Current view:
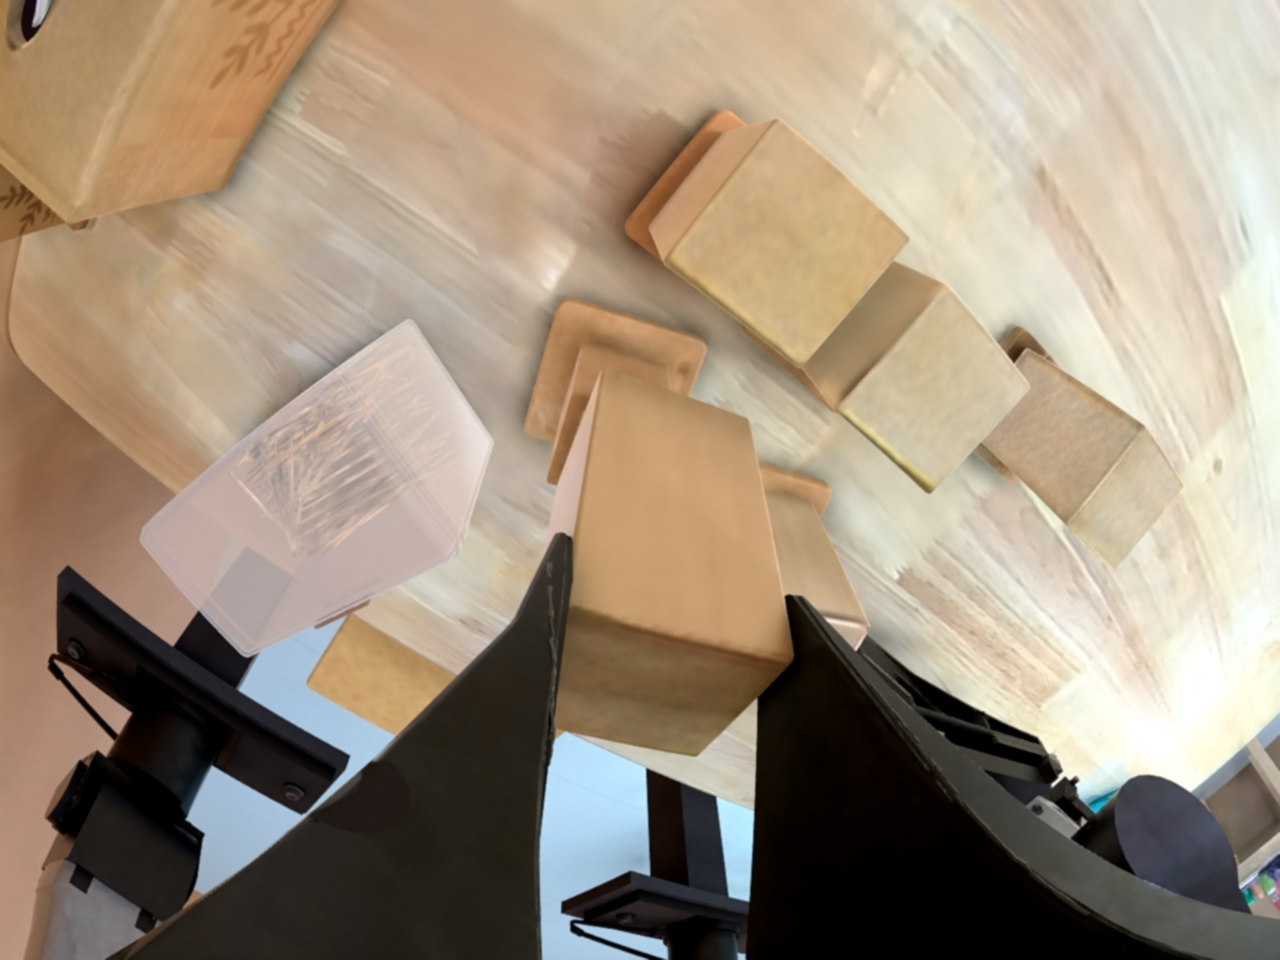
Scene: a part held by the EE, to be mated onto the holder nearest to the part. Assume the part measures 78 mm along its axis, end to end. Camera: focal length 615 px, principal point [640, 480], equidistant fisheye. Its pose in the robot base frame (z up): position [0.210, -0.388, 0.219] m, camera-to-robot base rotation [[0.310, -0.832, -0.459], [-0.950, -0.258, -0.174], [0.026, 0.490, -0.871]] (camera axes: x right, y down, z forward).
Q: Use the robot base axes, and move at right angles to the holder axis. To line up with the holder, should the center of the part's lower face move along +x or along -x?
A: -x
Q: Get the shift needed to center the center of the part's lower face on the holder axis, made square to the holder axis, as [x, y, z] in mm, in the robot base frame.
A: [-6.4, 9.6, 0.0]
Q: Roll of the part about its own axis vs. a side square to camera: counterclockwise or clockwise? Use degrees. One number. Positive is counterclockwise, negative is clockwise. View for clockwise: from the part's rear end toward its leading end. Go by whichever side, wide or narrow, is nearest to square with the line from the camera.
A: -20
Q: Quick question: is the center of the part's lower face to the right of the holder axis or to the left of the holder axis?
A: right
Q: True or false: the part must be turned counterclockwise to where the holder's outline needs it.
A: True
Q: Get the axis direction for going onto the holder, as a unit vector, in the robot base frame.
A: [0.00, 0.00, -1.00]
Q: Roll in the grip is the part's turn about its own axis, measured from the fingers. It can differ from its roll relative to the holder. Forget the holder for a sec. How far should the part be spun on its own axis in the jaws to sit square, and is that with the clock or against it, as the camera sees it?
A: 2 degrees against the clock
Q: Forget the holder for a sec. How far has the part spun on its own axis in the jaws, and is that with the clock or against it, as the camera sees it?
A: 2 degrees with the clock
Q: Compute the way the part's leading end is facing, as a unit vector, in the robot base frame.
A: [0.16, 0.00, -0.99]
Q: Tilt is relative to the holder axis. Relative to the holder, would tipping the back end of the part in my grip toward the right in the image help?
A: Yes
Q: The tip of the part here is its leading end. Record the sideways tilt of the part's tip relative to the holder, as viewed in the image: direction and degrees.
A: Right, 3°
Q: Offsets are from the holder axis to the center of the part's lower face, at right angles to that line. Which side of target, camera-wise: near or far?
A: Near.
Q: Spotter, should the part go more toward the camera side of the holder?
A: No
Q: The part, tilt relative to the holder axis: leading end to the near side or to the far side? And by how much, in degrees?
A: near side, 9°
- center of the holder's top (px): [610, 453]
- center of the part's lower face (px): [649, 453]
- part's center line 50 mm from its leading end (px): [646, 588]
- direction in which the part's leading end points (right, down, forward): [0.03, -0.62, 0.79]
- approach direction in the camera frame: [-0.03, -0.49, 0.87]
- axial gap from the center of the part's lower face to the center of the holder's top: 6 mm
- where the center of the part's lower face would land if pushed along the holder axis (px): [648, 443]
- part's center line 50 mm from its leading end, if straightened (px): [658, 562]
